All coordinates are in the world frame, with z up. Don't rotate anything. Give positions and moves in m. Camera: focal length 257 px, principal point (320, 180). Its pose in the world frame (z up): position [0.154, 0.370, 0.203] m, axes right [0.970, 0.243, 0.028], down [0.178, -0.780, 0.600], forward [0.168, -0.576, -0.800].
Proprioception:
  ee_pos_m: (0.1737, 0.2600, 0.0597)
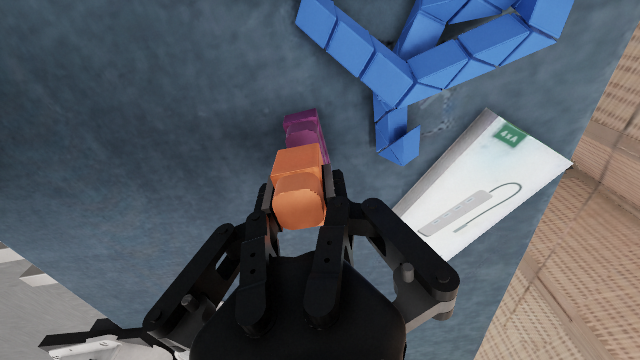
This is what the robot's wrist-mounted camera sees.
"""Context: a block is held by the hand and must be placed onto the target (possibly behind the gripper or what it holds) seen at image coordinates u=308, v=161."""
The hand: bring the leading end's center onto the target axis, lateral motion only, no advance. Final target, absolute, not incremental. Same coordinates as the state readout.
(0.1740, 0.2597, 0.0597)
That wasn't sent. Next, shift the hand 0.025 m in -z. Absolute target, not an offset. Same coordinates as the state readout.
(0.1737, 0.2600, 0.0347)
